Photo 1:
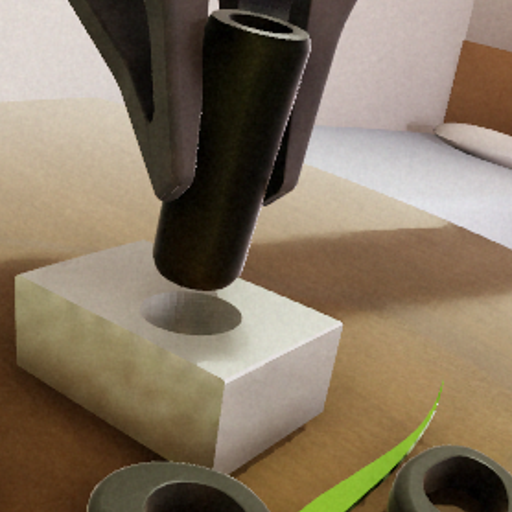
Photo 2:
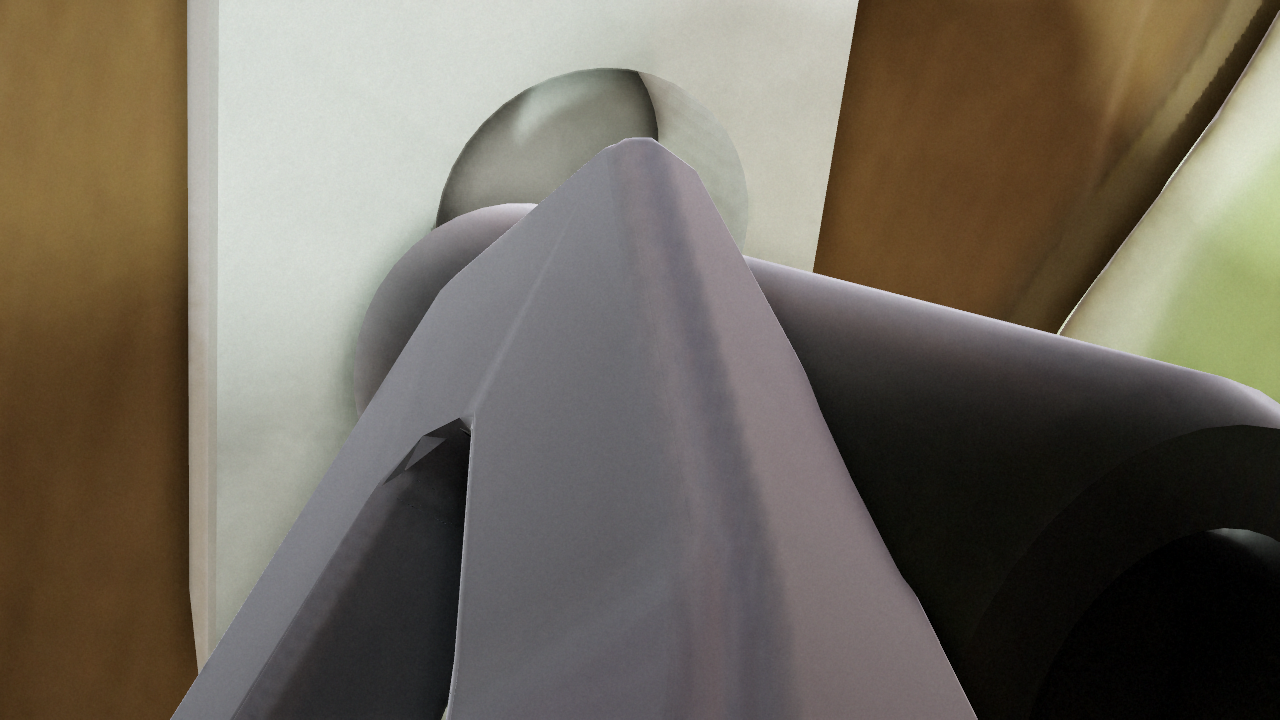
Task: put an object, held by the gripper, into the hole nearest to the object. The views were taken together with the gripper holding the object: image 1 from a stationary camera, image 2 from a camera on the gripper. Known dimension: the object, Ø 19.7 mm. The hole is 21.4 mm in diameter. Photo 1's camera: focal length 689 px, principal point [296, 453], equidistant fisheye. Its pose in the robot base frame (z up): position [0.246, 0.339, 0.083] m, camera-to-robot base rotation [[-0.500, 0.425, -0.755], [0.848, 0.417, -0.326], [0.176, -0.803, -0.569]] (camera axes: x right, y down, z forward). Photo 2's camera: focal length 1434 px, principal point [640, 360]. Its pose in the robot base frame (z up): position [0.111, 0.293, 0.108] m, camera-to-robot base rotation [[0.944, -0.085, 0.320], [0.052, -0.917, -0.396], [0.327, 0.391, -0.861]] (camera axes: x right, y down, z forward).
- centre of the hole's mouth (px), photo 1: [191, 312]
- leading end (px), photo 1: [196, 266]
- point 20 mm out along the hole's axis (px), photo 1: [202, 220]
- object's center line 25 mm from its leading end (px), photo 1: [221, 163]
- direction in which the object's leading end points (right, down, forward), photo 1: [-0.28, 0.65, 0.70]
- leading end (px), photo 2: [503, 361]
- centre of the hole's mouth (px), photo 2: [597, 231]
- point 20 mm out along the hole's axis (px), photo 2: [709, 348]
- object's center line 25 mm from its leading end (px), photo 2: [694, 466]
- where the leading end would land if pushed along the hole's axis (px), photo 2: [478, 322]
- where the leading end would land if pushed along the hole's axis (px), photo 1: [192, 293]

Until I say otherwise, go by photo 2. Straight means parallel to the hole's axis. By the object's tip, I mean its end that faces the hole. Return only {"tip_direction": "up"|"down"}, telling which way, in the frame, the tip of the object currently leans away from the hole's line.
{"tip_direction": "down"}

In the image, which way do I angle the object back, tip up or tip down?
Tip up

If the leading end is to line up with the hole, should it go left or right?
right

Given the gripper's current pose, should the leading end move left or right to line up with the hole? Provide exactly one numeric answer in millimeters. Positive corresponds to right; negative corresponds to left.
+8.1

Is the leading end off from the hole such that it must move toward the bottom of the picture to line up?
no

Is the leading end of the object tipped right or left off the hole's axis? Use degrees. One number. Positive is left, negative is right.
+7.1
